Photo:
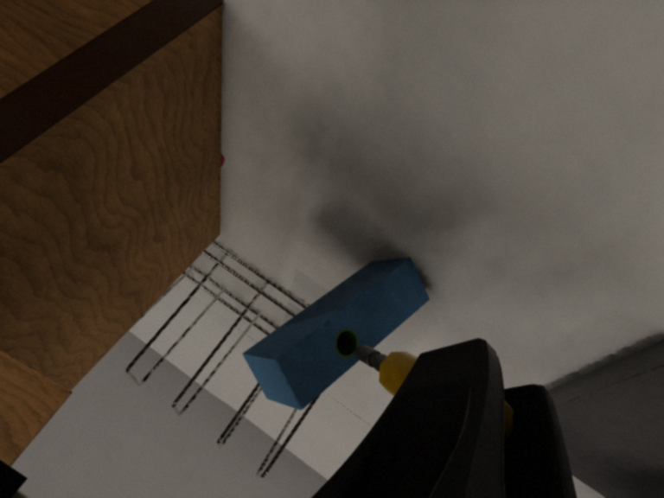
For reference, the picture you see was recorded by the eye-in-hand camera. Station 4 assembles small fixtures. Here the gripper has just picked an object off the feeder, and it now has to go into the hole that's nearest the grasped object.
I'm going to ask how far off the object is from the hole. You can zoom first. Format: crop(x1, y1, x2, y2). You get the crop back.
crop(280, 270, 450, 440)
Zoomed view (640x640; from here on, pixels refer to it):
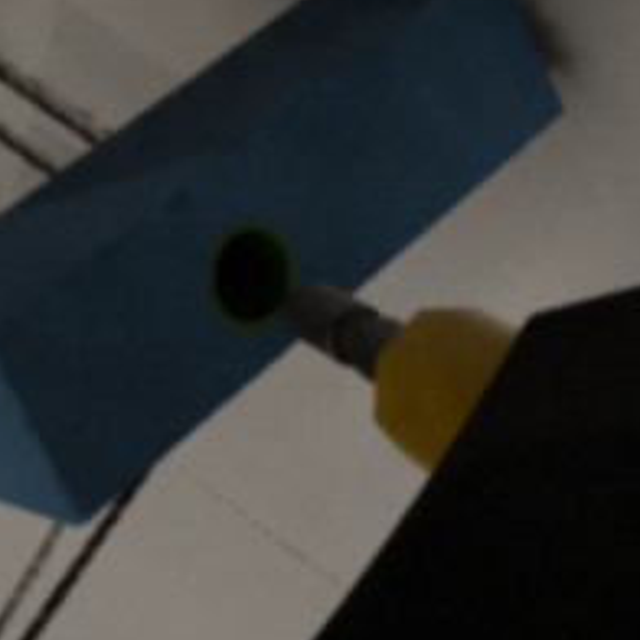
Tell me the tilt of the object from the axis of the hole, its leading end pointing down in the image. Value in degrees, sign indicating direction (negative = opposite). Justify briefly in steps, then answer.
Leading end at (293, 300)
30 mm back along its center line: (444, 385)
If it were straight, that would be at (504, 324)
The difference has a component of 65.8 px down in the image
At about 11.93 px/mm, that's 65.8 / 11.93 = 5.5 mm
Its back end leans asin(5.5 / 30) = 11° that way, so its leading end points up in the image
=> -11
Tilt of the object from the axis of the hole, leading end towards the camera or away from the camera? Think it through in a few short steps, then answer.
Leading end at (293, 300)
30 mm back along its center line: (444, 385)
If it were straight, that would be at (504, 324)
The difference has a component of 46.9 px towards the camera
At about 8.67 px/mm, that's 46.9 / 8.67 = 5.4 mm
Its back end leans asin(5.4 / 30) = 10° that way, so its leading end points away from the camera
=> away
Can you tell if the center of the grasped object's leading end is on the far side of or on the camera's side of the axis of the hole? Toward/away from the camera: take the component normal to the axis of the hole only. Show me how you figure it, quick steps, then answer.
Leading end at (293, 300), hole at (252, 276)
Gap along the axis ≈ 15.9 mm
Pushed straight in, it lands at (203, 289)
Its miss has a component of 47.0 px towards the camera
Scale that way ≈ 7.56 px/mm
Offset = 47.0 / 7.56 = 6.2 mm
=> camera's side
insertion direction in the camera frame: [-0.56, 0.10, 0.82]
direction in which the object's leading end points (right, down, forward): [-0.38, -0.05, 0.93]
